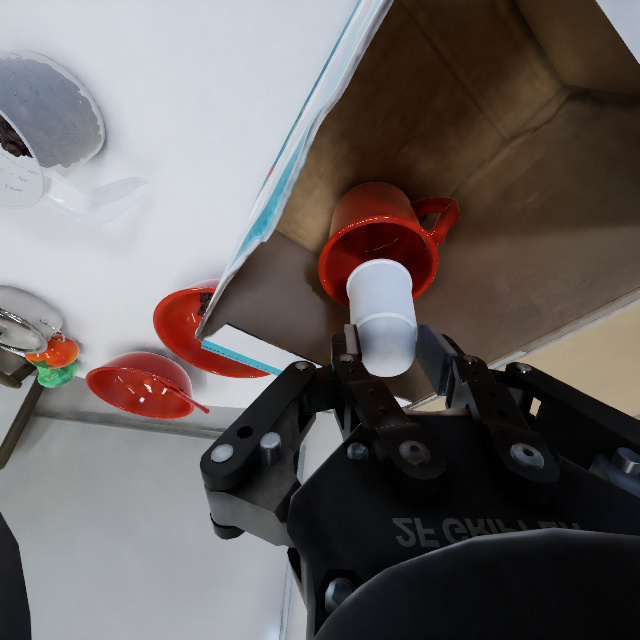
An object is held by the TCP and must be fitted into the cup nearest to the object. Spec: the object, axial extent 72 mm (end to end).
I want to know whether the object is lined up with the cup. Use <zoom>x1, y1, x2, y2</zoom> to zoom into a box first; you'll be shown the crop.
<zoom>240, 170, 510, 440</zoom>
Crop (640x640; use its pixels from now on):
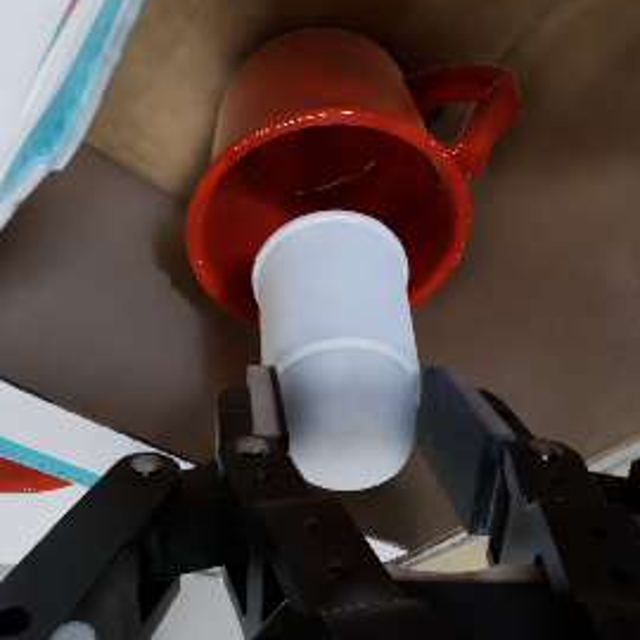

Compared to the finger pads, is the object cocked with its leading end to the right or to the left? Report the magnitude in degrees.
3.7° right
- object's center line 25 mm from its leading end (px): [334, 327]

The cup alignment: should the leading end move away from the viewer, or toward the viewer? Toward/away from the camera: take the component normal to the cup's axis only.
away
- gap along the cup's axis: 20.1 mm
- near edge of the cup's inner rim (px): [312, 126]

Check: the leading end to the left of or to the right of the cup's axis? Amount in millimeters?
0.3 mm right
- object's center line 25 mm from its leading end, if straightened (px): [334, 333]
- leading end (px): [328, 274]
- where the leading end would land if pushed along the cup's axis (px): [324, 233]
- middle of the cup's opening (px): [324, 241]
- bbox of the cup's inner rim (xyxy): [197, 124, 457, 331]

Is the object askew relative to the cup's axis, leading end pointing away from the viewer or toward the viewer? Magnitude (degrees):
4.9° away

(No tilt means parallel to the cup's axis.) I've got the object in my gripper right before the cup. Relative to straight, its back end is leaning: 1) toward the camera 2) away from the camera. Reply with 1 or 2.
1
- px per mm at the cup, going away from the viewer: 2.5
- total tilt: 4.9°
